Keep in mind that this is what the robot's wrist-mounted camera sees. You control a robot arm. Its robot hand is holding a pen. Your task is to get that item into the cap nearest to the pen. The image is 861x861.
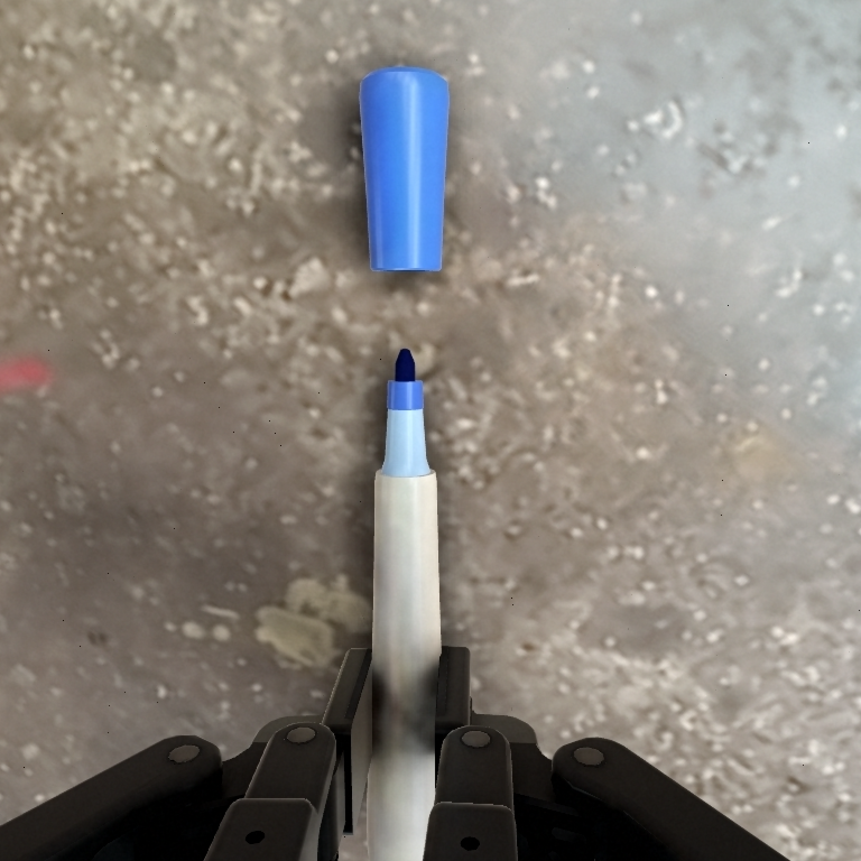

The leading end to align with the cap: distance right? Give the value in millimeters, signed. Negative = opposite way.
0.4
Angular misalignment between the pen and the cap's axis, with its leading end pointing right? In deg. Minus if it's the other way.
0
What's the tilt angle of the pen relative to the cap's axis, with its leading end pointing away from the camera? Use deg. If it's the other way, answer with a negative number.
5
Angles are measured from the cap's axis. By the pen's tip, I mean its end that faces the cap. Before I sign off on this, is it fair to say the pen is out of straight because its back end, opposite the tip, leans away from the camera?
No
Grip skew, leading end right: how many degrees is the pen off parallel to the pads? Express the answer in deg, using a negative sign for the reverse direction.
1
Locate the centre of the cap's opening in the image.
(405, 270)
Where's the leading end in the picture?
(404, 348)
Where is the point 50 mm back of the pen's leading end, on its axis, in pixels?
(406, 569)
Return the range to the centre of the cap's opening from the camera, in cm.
14.1 cm
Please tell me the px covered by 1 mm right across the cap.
4.8
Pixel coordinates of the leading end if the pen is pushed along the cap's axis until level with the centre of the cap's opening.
(404, 271)
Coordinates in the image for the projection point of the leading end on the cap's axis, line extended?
(406, 349)
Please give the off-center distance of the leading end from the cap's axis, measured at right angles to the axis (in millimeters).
1.9 mm
